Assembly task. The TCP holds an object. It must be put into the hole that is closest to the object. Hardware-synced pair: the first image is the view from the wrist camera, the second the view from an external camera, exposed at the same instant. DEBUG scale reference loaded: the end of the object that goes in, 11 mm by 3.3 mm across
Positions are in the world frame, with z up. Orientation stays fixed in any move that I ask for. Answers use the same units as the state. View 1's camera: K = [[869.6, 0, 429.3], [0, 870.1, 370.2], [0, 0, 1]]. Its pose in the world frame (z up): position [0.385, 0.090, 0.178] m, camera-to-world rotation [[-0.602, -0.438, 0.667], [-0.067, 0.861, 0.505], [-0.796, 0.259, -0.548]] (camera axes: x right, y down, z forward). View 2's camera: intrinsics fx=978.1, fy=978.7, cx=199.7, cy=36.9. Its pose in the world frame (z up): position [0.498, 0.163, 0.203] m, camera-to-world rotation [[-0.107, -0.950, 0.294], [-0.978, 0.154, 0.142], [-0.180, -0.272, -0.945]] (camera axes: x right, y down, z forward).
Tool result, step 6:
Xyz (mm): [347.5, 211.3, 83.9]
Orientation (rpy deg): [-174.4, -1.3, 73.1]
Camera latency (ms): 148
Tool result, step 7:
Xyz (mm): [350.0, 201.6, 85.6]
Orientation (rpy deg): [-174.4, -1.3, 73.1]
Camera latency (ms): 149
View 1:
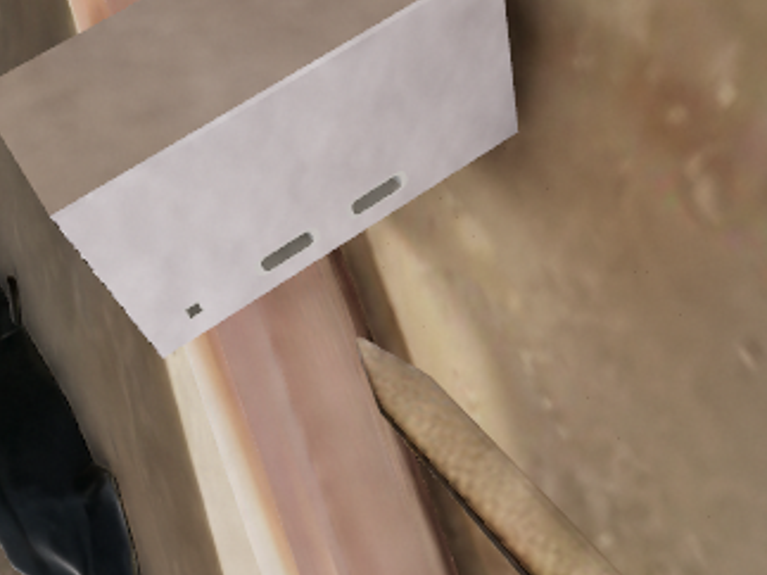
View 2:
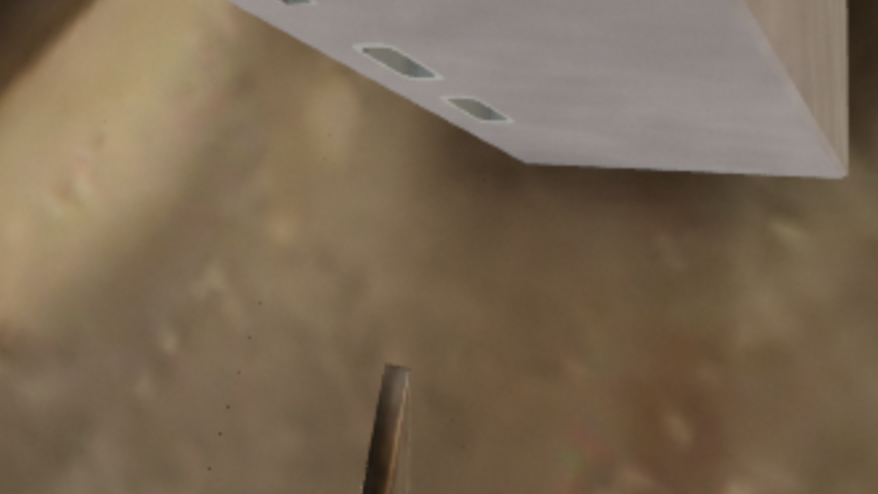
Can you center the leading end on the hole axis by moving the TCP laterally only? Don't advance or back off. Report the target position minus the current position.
[0.8, 2.9, -2.9]

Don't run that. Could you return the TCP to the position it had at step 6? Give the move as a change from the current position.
[-2.5, 9.7, -1.7]

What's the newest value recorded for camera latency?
149 ms
